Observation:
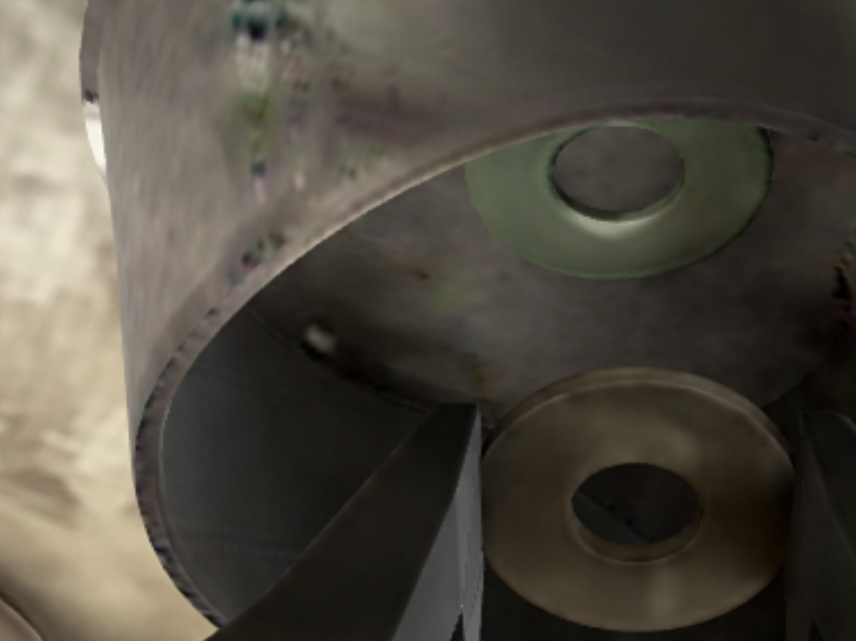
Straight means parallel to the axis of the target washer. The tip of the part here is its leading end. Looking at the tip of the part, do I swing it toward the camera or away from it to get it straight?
Toward
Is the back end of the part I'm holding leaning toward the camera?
Yes.
